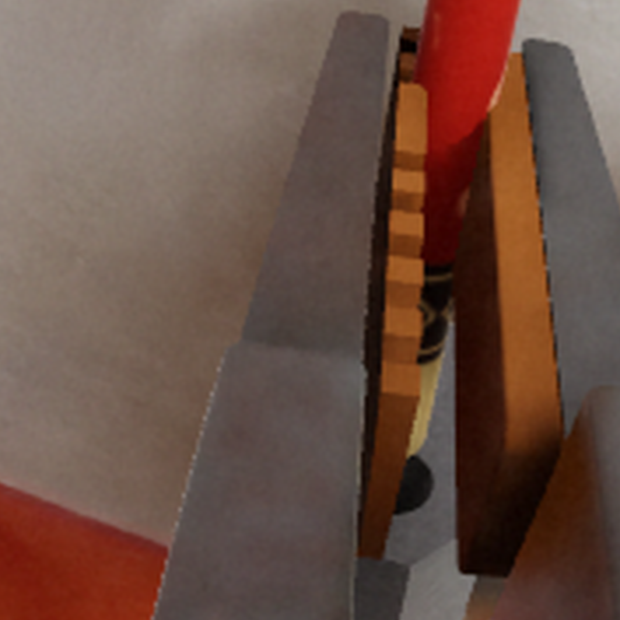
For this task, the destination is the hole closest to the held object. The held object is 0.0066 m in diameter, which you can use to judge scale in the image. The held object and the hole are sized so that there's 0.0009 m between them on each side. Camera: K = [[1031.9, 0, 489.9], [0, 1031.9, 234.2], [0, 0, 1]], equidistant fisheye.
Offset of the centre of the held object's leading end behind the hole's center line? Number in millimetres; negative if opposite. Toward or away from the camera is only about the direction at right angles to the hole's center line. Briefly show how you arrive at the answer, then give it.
Leading end at x=388, y=438, hole at x=388, y=479
Gap along the axis ≈ 2.5 mm
Pushed straight in, it lands at x=385, y=455
Its miss has a component of 22.5 px away from the viewer
Scale that way ≈ 7.95 px/mm
Offset = 22.5 / 7.95 = 2.8 mm
Answer: 2.8
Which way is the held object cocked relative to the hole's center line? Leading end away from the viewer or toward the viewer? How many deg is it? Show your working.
Leading end at x=388, y=438
30 mm back along its center line: x=440, y=165
If it were straight, that would be at x=434, y=167
The difference has a component of 3.0 px away from the viewer
At about 7.02 px/mm, that's 3.0 / 7.02 = 0.4 mm
Its back end leans asin(0.4 / 30) = 1° that way, so its leading end points toward the viewer
Answer: Toward, 1°
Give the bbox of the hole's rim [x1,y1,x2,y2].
[343, 445, 433, 514]
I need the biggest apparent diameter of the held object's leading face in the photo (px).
71 px
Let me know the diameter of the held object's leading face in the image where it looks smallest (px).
51 px
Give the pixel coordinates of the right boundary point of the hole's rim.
x=433, y=486
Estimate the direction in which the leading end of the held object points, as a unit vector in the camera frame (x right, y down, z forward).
[-0.19, 0.81, 0.56]
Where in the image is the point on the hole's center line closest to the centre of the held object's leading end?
x=391, y=462
